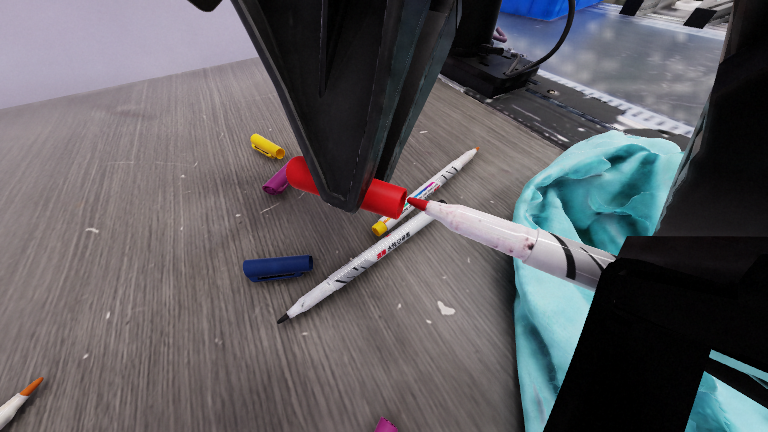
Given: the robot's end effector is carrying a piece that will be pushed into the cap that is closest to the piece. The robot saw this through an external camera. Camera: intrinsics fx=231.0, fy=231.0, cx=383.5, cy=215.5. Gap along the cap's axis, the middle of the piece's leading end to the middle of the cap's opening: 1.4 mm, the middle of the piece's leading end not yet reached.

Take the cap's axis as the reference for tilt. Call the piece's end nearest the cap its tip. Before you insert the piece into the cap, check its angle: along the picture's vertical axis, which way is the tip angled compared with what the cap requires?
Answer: Up
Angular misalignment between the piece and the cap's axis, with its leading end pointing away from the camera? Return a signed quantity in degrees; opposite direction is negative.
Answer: 8
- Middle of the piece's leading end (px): (407, 199)
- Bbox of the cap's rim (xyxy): [396, 191, 406, 217]
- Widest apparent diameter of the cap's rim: 28 px
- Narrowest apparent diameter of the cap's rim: 5 px
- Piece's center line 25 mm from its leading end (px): (486, 229)
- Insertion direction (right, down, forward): [-0.92, -0.31, 0.24]
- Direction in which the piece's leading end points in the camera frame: [-0.86, -0.36, 0.37]
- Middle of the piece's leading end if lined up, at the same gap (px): (405, 205)
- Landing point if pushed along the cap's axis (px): (403, 198)
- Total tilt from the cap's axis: 9°
